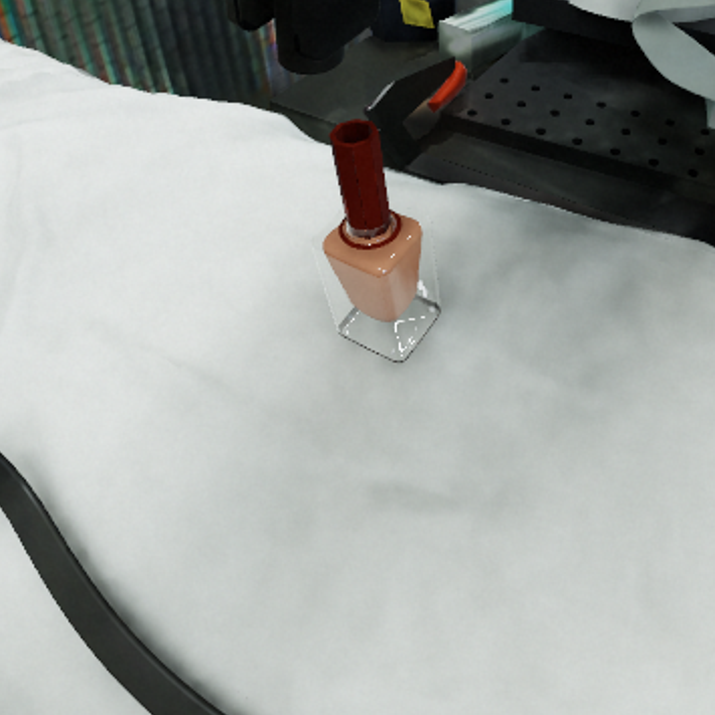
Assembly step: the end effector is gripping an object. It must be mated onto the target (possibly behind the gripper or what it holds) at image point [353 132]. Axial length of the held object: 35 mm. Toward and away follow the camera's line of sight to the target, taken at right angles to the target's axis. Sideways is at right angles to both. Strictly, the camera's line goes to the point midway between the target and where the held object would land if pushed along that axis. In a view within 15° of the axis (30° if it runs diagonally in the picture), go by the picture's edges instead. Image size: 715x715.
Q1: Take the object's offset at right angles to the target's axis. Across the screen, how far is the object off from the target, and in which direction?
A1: 7.5 mm to the left

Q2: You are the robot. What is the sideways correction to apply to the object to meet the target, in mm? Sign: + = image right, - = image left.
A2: +7.5 mm

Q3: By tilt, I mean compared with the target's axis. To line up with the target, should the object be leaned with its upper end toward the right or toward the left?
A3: Its upper end should be leaned toward the left.

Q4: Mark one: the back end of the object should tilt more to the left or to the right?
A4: left

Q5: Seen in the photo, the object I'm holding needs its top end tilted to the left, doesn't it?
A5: Yes

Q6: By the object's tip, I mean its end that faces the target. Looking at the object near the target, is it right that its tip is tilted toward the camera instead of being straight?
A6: No

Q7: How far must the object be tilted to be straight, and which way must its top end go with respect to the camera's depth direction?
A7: 10.2 degrees, top end away from the camera

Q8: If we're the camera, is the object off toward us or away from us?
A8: away from us
